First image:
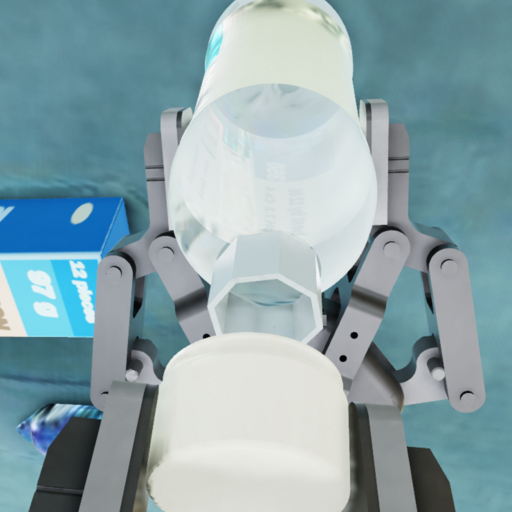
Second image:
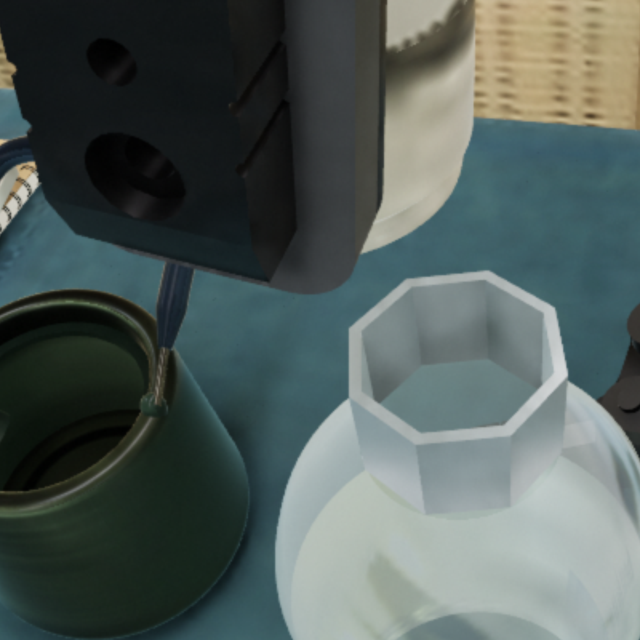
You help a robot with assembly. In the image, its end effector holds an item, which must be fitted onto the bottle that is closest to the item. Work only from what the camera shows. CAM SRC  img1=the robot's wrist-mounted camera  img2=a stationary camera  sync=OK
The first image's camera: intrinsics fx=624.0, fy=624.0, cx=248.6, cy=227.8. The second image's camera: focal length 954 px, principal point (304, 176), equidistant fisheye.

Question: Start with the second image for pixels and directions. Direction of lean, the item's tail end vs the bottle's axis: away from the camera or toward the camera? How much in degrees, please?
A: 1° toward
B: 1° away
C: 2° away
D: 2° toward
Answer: D

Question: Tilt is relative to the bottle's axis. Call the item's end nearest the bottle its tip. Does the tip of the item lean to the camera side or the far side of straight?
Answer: It leans to the far side, by 2°.

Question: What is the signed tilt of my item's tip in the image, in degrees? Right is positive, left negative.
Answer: -7°

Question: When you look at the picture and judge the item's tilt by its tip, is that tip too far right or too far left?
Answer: The tip is too far left.

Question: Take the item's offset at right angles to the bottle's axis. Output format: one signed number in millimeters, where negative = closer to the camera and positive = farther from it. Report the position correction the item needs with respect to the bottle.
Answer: -2.1

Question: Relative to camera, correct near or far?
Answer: Near

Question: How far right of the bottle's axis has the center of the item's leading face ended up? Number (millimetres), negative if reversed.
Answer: -12.4

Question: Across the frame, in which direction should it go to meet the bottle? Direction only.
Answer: right
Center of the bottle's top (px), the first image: (265, 317)
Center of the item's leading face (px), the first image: (252, 386)
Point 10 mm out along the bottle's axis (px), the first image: (263, 351)
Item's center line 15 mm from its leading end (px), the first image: (248, 472)
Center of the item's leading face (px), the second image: (299, 148)
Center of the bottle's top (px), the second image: (455, 351)
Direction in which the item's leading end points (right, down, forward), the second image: [0.04, 0.76, 0.65]
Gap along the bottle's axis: 29.5 mm
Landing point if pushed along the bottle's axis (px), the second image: (343, 353)
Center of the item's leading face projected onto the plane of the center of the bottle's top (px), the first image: (260, 273)
